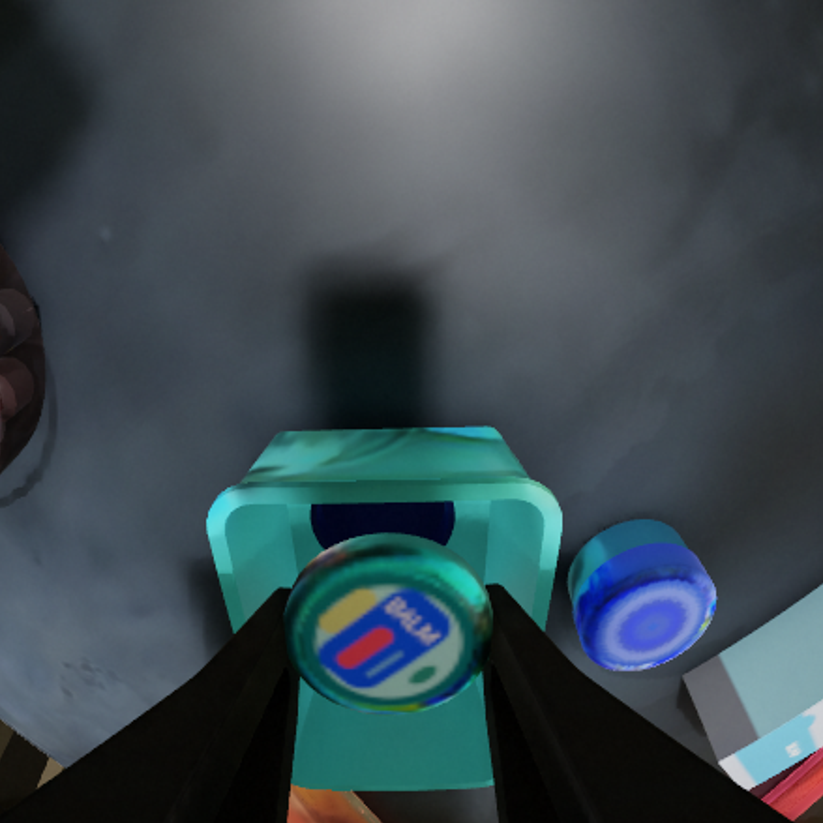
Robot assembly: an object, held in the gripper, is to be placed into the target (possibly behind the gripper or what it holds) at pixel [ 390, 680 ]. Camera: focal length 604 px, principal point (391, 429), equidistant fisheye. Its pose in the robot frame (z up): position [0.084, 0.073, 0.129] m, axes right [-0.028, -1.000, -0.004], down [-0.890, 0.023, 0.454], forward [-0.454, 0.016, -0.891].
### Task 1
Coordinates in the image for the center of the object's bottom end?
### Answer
(388, 622)
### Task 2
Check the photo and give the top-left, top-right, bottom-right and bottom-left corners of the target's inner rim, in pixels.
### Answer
(218, 503), (548, 496), (500, 780), (291, 783)
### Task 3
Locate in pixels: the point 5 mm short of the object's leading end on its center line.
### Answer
(388, 640)
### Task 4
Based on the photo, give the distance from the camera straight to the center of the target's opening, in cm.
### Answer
14.4 cm
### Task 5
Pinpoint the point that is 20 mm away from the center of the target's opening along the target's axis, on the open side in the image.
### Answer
(389, 752)
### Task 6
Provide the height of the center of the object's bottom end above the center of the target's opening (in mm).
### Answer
14.5
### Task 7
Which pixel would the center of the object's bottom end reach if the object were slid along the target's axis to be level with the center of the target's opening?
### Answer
(389, 570)
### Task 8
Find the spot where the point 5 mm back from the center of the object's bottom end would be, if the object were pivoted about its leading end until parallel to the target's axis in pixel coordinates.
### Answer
(388, 643)
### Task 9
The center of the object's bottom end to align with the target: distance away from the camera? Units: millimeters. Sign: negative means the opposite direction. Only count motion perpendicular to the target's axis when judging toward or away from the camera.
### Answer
34.4
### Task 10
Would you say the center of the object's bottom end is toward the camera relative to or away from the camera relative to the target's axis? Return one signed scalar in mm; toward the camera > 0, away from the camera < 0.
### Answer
34.4
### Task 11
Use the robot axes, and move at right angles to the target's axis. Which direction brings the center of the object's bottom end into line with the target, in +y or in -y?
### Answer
+y
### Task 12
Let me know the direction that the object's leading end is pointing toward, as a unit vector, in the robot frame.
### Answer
[-0.15, 0.01, -0.99]
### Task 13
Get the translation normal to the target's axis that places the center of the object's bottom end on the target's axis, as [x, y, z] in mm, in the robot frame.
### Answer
[-34.3, 0.8, 0.0]
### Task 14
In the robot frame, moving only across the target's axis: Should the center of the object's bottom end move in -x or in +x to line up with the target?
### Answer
-x
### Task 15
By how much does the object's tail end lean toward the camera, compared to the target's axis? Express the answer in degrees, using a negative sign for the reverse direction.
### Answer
8.6
